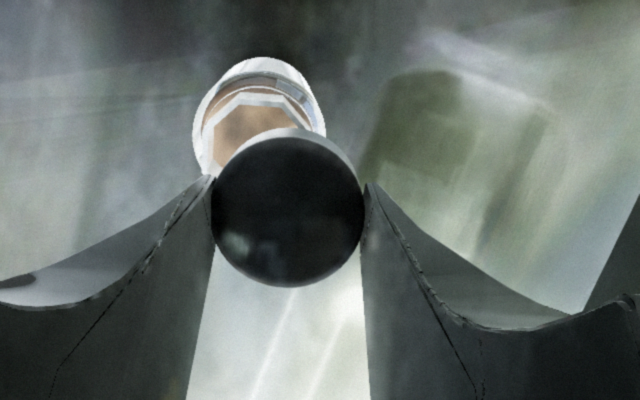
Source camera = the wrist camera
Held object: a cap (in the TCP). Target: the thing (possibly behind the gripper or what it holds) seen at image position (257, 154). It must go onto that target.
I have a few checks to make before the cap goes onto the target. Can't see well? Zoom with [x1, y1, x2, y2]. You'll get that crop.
[140, 10, 440, 310]
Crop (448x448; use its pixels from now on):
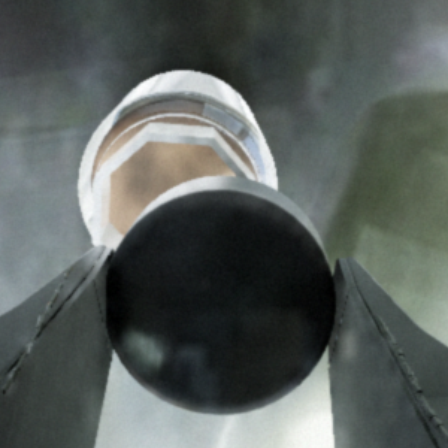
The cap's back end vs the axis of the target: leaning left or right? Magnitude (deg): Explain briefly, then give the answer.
Leading end at (223, 280)
10 mm back along its center line: (221, 294)
If it were straight, that would be at (225, 298)
The difference has a component of 3.8 px left
At about 6.11 px/mm, that's 3.8 / 6.11 = 0.6 mm
Its back end leans asin(0.6 / 10) = 3° that way, so its leading end points right
Final answer: left, 3°
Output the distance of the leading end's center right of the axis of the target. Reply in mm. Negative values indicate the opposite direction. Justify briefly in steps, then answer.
Leading end at (223, 280), target at (175, 215)
Gap along the axis ≈ 8.5 mm
Pushed straight on, it lands at (222, 267)
Its miss has a component of 45.9 px right
Scale that way ≈ 5.53 px/mm
Offset = 45.9 / 5.53 = 8.3 mm
Final answer: 8.3
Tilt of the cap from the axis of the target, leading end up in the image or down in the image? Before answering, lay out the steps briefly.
Leading end at (223, 280)
10 mm back along its center line: (221, 294)
If it were straight, that would be at (225, 298)
The difference has a component of 3.9 px up in the image
At about 5.82 px/mm, that's 3.9 / 5.82 = 0.7 mm
Its back end leans asin(0.7 / 10) = 4° that way, so its leading end points down in the image
Final answer: down
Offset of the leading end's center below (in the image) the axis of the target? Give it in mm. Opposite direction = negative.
9.9
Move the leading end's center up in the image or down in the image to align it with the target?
up
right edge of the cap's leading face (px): (329, 280)
